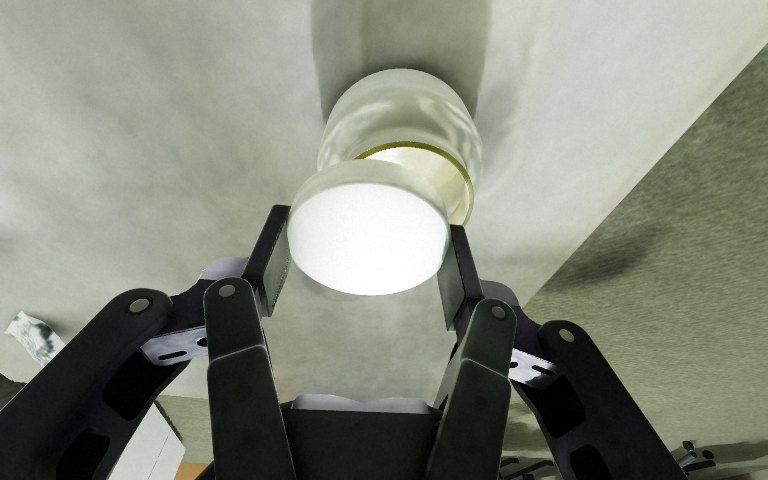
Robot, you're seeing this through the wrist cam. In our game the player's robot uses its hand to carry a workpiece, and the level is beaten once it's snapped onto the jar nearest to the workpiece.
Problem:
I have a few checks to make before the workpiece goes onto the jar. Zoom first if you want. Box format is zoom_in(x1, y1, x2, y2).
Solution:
zoom_in(130, 30, 510, 410)
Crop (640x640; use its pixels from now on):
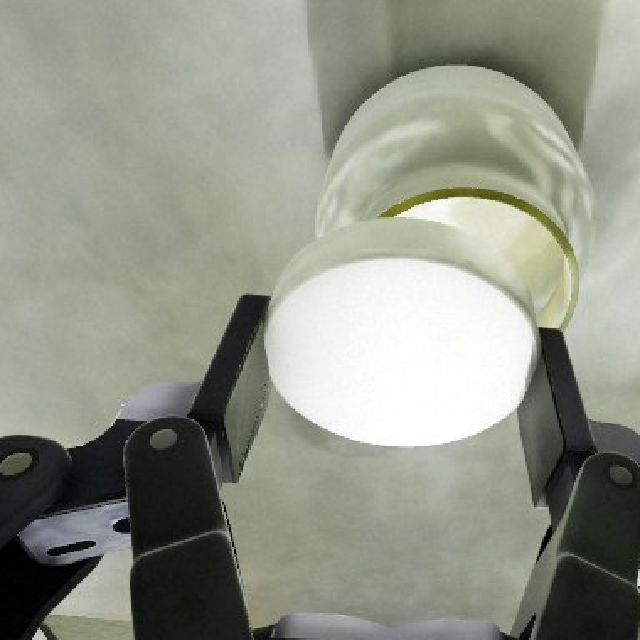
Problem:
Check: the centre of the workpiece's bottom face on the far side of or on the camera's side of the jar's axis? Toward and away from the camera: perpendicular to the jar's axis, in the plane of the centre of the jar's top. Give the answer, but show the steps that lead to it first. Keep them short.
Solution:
Leading end at [403, 331], jar at [459, 303]
Gap along the axis ≈ 5.6 mm
Pushed straight on, it lands at [404, 317]
Its miss has a component of 14.0 px away from the camera
Scale that way ≈ 3.16 px/mm
Offset = 14.0 / 3.16 = 4.4 mm
Final answer: Far side
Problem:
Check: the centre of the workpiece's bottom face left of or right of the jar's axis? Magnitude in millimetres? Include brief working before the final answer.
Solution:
Leading end at [403, 331], jar at [459, 303]
Gap along the axis ≈ 5.6 mm
Pushed straight on, it lands at [404, 317]
Its miss has a component of 54.5 px left
Scale that way ≈ 3.96 px/mm
Offset = 54.5 / 3.96 = 13.8 mm
Final answer: Left, 13.8 mm
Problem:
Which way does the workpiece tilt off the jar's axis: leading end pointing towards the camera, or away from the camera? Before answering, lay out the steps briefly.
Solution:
If it were straight, the workpiece would be seen about 40° from end-on
It's seen about 43° from end-on
Its rear end leans 43 - 40 = 3° away from the camera, so its leading end points towards the camera
Final answer: Towards
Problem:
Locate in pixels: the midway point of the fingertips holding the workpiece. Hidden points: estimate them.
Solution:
[403, 331]
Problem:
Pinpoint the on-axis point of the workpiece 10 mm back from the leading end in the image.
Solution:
[402, 360]
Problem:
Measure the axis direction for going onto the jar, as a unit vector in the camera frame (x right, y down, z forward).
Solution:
[0.00, -0.67, 0.74]
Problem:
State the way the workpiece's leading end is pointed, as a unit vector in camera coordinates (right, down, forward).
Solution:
[0.01, -0.72, 0.70]
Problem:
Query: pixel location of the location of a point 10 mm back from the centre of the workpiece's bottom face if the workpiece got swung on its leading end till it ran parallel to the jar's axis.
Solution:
[402, 358]
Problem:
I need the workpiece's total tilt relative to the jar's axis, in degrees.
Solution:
4°
